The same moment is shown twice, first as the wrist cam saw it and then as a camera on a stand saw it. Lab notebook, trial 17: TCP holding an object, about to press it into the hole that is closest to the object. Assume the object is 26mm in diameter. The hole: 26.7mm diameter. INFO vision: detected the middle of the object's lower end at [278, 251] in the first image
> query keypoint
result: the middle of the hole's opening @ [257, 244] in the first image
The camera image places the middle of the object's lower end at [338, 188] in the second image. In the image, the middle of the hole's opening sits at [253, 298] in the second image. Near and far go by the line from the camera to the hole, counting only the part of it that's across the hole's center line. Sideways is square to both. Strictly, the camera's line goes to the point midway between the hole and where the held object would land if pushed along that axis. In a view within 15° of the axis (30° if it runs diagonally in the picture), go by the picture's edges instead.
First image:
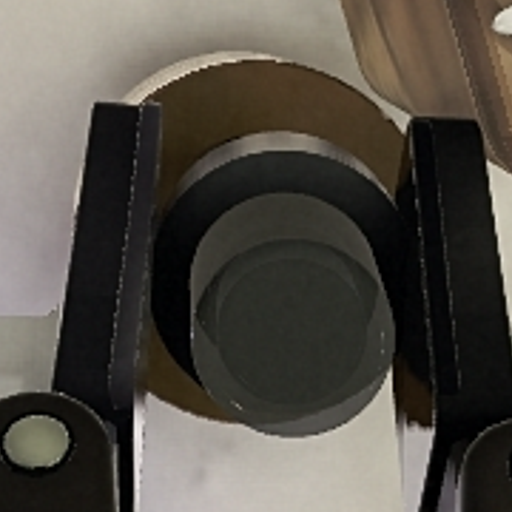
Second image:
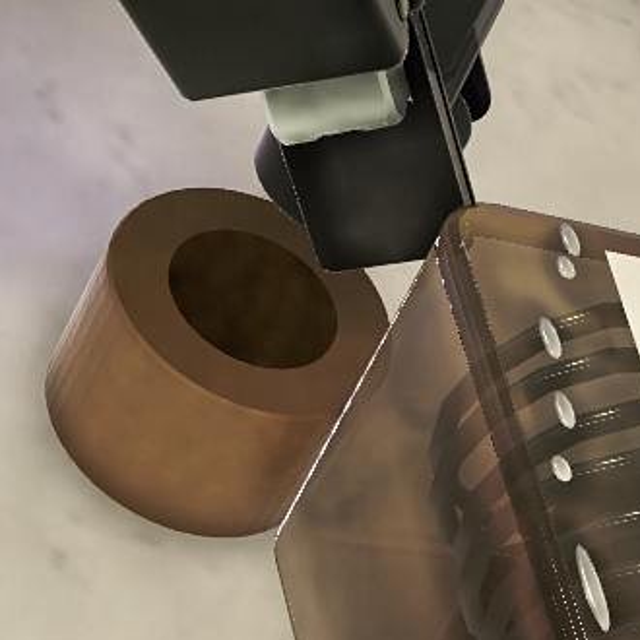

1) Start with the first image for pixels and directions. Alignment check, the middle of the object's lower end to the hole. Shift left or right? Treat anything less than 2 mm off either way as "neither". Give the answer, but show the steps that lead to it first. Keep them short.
Leading end at [278, 251], hole at [257, 244]
Gap along the axis ≈ 24.1 mm
Pushed straight in, it lands at [254, 219]
Its miss has a component of 2.7 px left
Scale that way ≈ 8.28 px/mm
Offset = 2.7 / 8.28 = 0.3 mm
Answer: neither

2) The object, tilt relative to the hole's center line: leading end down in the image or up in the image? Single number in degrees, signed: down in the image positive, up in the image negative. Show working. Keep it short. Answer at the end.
Leading end at [278, 251]
30 mm back along its center line: [288, 314]
If it were straight, that would be at [319, 305]
The difference has a component of 8.5 px down in the image
At about 11.4 px/mm, that's 8.5 / 11.4 = 0.7 mm
Its tail end leans asin(0.7 / 30) = 1° that way, so its leading end points up in the image
Answer: -1

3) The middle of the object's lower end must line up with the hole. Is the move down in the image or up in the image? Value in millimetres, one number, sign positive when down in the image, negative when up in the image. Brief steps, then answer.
Leading end at [278, 251], hole at [257, 244]
Gap along the axis ≈ 24.1 mm
Pushed straight in, it lands at [254, 219]
Its miss has a component of 24.6 px up in the image
Scale that way ≈ 8.28 px/mm
Offset = 24.6 / 8.28 = 3.0 mm
Answer: +3.0
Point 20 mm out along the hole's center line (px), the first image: [277, 272]
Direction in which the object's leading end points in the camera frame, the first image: [0.01, -0.06, 1.00]
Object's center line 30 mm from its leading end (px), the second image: [424, 17]
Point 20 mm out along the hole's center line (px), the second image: [307, 203]
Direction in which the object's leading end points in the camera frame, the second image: [-0.35, 0.69, 0.63]
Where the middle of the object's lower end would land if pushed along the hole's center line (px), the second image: [272, 303]
